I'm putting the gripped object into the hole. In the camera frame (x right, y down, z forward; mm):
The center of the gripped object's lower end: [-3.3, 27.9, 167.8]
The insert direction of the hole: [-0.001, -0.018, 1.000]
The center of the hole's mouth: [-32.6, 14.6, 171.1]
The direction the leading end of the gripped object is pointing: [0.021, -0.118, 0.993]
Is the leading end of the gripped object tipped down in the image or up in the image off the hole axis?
up
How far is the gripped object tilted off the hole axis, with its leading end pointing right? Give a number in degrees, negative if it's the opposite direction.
+1
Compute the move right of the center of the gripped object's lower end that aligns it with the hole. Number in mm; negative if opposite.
-29
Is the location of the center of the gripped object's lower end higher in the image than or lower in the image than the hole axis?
lower
